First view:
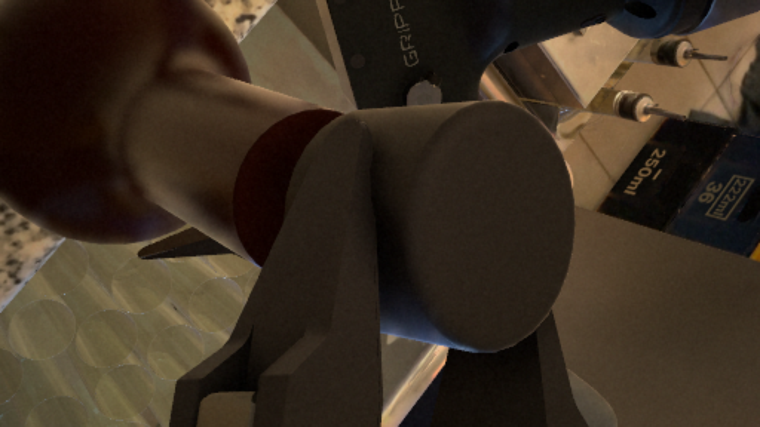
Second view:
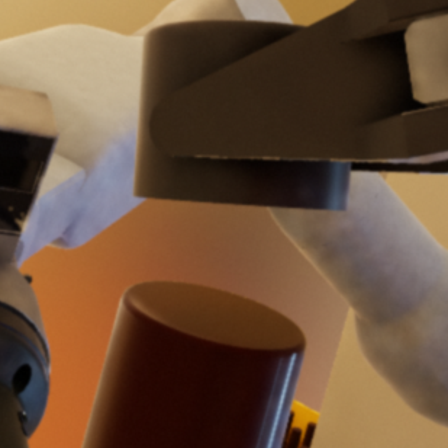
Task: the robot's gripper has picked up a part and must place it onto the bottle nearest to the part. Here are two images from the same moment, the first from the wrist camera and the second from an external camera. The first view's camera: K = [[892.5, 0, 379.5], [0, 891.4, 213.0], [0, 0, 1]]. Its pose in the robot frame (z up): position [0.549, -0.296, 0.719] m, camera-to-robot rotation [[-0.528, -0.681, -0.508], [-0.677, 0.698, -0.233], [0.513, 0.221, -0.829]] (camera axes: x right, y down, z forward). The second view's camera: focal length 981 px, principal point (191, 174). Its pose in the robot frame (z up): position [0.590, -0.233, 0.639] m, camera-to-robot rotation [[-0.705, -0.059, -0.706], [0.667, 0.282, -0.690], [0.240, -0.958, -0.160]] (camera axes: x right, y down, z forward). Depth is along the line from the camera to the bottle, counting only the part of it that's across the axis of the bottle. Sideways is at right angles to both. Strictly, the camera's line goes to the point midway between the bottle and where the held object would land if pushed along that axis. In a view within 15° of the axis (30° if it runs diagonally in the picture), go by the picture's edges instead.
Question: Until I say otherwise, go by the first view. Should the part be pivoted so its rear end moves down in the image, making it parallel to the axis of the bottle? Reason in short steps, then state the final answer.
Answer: Leading end at (373, 218)
20 mm back along its center line: (479, 225)
If it were straight, that would be at (456, 255)
The difference has a component of 36.8 px up in the image
At about 8.08 px/mm, that's 36.8 / 8.08 = 4.6 mm
Its rear end leans asin(4.6 / 20) = 13° that way, so its leading end points down in the image
Answer: Yes

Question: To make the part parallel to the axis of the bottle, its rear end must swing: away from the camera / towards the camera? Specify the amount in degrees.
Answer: 6° towards
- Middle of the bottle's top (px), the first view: (318, 198)
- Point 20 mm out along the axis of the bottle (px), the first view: (384, 228)
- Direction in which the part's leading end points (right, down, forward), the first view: [-0.66, -0.04, 0.75]
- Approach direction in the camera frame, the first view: [-0.51, -0.22, 0.83]
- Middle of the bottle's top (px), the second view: (215, 312)
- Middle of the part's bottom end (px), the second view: (239, 203)
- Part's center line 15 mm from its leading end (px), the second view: (246, 99)
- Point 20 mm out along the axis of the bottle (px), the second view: (249, 181)
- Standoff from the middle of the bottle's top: 16.6 mm
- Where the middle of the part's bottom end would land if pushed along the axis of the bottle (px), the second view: (211, 311)
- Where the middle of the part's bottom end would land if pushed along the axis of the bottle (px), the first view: (319, 194)

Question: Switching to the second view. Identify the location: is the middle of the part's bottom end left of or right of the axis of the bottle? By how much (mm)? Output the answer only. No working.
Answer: 0.6 mm left
